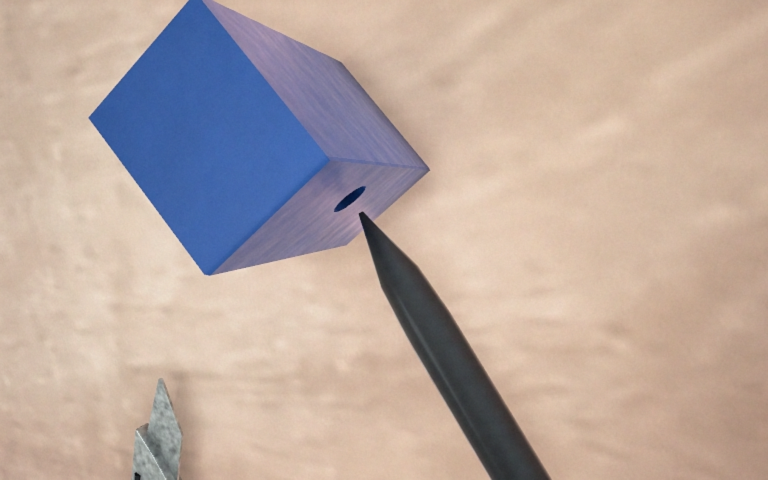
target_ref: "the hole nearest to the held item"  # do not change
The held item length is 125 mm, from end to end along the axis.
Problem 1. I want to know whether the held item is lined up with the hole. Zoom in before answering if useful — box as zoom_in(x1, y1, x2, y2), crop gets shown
zoom_in(300, 180, 470, 350)
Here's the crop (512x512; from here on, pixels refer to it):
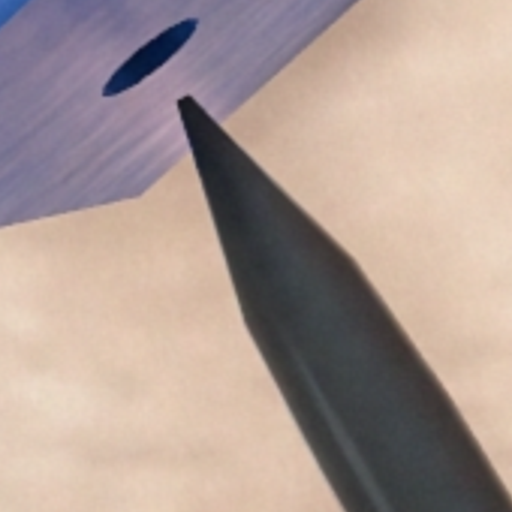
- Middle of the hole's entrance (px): (150, 58)
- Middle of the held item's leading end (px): (182, 98)
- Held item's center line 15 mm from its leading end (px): (307, 306)
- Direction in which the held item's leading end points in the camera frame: [-0.51, -0.85, 0.16]
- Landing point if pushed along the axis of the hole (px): (154, 62)
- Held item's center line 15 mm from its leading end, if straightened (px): (334, 288)

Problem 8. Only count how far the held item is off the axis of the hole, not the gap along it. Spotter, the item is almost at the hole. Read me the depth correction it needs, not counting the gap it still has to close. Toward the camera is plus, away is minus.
+2 mm

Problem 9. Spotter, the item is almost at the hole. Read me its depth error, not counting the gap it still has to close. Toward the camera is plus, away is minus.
-2 mm

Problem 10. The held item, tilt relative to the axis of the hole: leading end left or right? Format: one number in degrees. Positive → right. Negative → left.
+7

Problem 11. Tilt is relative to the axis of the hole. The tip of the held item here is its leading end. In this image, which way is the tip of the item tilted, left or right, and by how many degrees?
Right, 7 degrees
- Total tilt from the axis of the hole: 8 degrees
